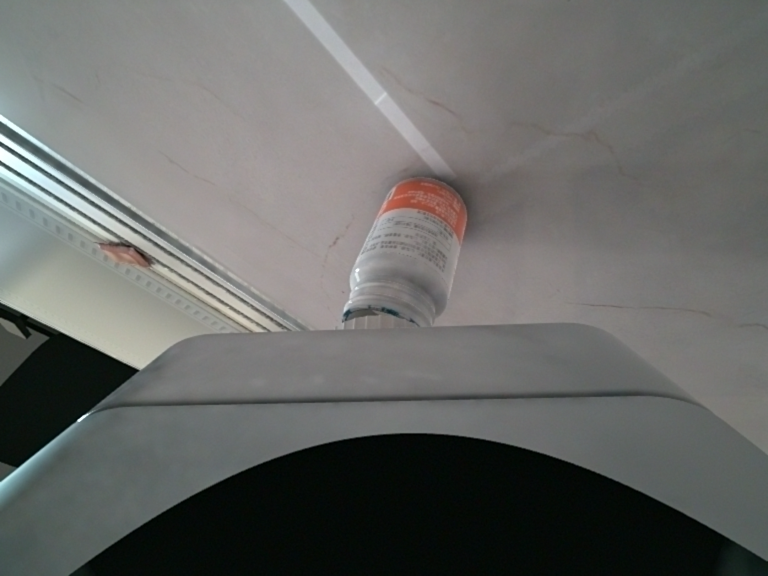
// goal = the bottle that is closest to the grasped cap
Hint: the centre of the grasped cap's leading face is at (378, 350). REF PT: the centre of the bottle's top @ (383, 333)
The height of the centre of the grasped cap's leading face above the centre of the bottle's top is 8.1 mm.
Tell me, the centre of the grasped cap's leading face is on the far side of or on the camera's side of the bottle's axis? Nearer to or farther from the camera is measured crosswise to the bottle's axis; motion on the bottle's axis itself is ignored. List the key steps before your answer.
Leading end at (378, 350), bottle at (383, 333)
Gap along the axis ≈ 8.1 mm
Pushed straight on, it lands at (384, 332)
Its miss has a component of 1.9 px towards the camera
Scale that way ≈ 1.19 px/mm
Offset = 1.9 / 1.19 = 1.6 mm
Final answer: camera's side
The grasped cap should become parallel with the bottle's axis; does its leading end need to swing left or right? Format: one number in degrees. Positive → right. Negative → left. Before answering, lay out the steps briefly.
Leading end at (378, 350)
10 mm back along its center line: (378, 373)
If it were straight, that would be at (370, 374)
The difference has a component of 7.1 px right
At about 2.76 px/mm, that's 7.1 / 2.76 = 2.6 mm
Its tail end leans asin(2.6 / 10) = 15° that way, so its leading end points left
Final answer: 15
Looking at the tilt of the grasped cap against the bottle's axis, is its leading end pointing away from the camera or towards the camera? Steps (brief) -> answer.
If it were straight, the grasped cap would be seen about 65° from end-on
It's seen about 55° from end-on
Its tail end leans 65 - 55 = 10° towards the camera, so its leading end points away from the camera
Final answer: away
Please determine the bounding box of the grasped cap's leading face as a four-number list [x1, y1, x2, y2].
[323, 314, 433, 378]
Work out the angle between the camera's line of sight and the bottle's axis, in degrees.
62
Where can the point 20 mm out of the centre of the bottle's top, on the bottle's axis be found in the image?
(367, 379)
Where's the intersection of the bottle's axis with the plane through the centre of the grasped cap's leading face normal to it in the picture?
(377, 351)
